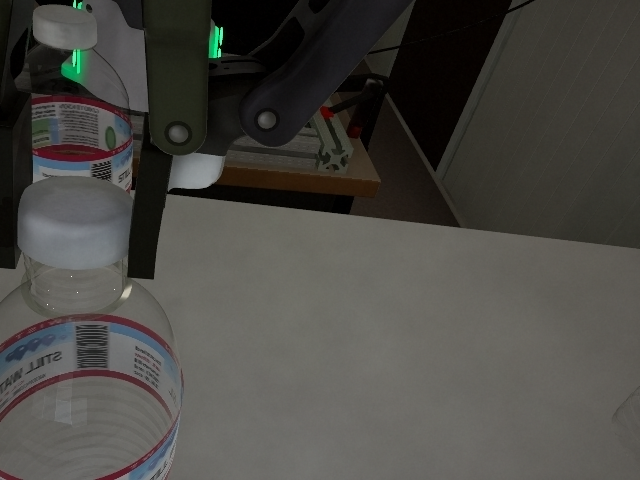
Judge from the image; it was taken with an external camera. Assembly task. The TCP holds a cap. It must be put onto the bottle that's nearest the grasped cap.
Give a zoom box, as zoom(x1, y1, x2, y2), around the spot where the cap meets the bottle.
zoom(0, 130, 200, 330)
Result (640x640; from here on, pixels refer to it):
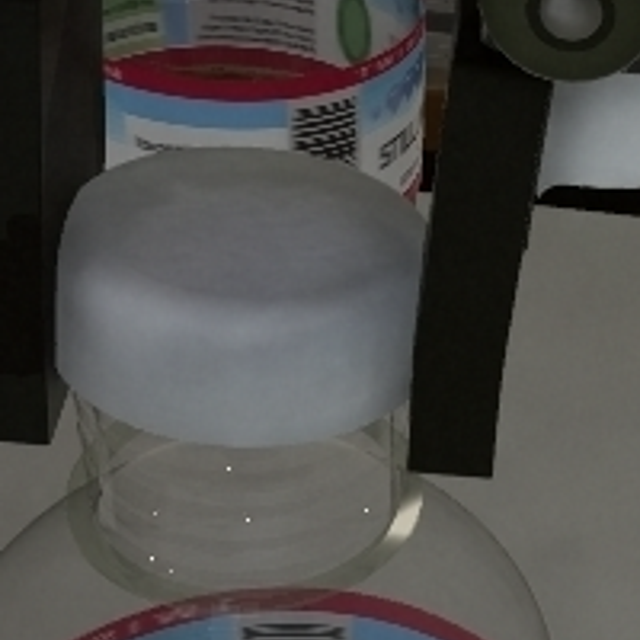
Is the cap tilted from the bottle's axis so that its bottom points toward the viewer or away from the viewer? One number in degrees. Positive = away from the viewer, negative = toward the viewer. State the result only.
-6
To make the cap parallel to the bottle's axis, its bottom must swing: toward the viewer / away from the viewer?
away
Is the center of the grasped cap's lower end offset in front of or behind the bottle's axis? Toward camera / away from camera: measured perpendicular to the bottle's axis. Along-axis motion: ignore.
behind
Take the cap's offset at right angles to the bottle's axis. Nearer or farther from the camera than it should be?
farther
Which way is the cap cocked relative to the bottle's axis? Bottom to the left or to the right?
left
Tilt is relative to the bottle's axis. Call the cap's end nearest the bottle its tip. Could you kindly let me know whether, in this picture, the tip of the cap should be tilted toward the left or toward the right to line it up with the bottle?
The tip should be tilted toward the right.
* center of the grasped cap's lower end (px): [249, 345]
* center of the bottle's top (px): [248, 398]
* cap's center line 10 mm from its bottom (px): [254, 240]
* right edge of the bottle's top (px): [395, 393]
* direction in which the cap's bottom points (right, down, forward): [-0.26, 0.83, 0.50]
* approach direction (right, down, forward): [-0.25, 0.76, 0.59]
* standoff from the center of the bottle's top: 3.8 mm
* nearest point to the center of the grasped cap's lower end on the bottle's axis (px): [248, 362]
